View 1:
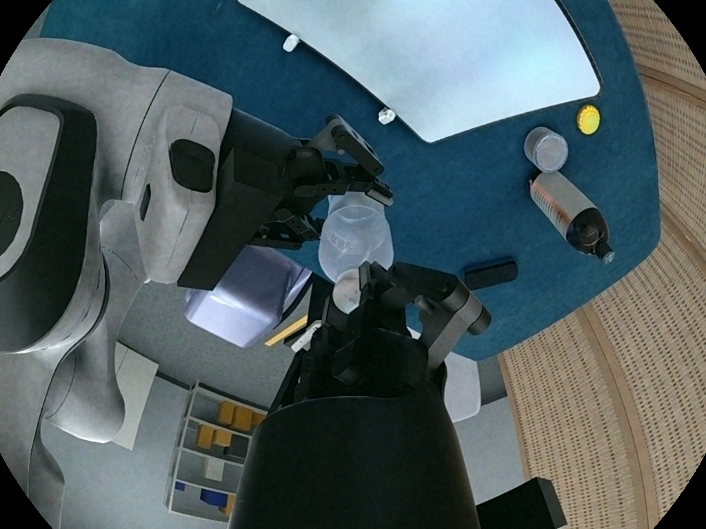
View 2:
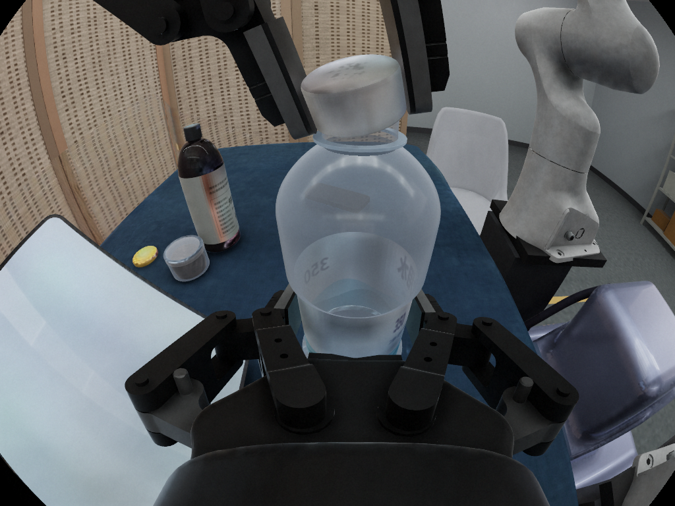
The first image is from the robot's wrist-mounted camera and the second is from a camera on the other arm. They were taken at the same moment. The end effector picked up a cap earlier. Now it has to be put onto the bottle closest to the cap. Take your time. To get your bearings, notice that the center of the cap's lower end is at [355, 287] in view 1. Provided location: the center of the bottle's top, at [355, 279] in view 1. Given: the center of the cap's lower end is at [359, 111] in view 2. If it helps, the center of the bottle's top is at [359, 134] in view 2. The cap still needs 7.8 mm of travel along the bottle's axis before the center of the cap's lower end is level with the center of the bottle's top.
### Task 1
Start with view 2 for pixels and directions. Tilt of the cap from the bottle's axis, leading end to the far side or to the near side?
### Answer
Far side

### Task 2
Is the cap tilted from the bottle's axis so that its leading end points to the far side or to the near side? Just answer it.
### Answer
Far side

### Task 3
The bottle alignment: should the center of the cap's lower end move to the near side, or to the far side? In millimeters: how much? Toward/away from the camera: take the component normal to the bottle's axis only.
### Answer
Near side, 0.1 mm

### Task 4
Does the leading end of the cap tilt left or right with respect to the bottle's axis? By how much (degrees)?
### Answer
Right, 13 degrees

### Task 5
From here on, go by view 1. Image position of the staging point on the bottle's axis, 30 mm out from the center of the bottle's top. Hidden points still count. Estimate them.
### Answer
[355, 311]

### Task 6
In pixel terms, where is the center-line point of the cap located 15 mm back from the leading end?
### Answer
[354, 297]

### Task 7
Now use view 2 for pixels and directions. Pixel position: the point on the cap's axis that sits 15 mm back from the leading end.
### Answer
[348, 70]

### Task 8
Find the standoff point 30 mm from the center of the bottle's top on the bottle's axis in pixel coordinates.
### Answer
[360, 44]

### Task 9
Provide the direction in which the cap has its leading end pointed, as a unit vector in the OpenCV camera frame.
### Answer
[0.26, 0.52, 0.81]

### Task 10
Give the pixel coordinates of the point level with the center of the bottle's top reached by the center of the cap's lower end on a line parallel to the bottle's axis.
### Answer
[359, 134]

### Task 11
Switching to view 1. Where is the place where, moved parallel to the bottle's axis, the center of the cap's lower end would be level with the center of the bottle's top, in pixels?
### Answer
[355, 279]
